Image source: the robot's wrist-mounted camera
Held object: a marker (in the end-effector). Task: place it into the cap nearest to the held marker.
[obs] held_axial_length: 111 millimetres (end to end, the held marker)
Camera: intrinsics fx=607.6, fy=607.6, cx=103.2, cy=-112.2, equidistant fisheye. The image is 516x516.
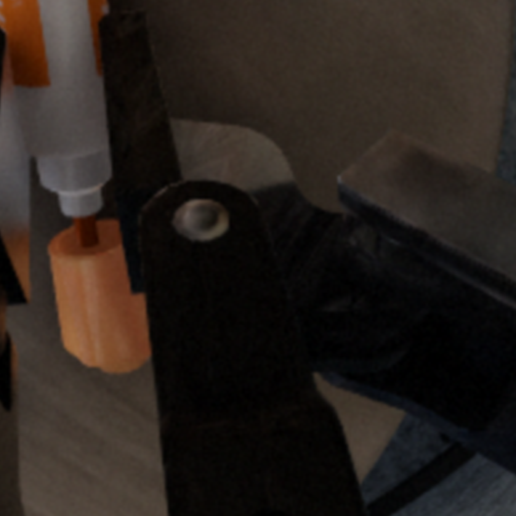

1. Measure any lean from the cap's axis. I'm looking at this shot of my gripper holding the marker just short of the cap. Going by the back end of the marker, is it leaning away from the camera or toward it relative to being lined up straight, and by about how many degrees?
Toward the camera, 4°
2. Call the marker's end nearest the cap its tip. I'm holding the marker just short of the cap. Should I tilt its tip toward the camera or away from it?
Toward the camera.
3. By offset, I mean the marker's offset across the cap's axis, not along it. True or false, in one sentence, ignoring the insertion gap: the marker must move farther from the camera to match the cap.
True, it must move farther from the camera.
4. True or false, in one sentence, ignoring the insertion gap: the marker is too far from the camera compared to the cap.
False, it is not too far from the camera.
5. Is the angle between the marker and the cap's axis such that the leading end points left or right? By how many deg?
Left, 4°
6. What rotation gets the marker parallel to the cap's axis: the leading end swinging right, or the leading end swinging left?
Right
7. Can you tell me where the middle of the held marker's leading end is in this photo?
(87, 242)
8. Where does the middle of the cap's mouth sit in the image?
(92, 238)
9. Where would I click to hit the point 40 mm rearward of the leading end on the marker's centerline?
(52, 18)
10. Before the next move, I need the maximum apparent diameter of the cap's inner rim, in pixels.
73 px
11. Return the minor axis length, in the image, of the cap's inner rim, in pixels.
30 px
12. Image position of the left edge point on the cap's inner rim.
(56, 245)
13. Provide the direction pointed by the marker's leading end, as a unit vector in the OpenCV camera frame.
[0.13, 0.99, -0.07]
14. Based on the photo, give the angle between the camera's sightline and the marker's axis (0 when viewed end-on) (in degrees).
61°
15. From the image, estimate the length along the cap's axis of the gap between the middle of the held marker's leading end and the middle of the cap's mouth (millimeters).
0.7 mm
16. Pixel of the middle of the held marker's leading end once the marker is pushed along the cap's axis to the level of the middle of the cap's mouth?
(88, 246)
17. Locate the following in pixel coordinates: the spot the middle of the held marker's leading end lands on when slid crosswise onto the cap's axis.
(91, 234)
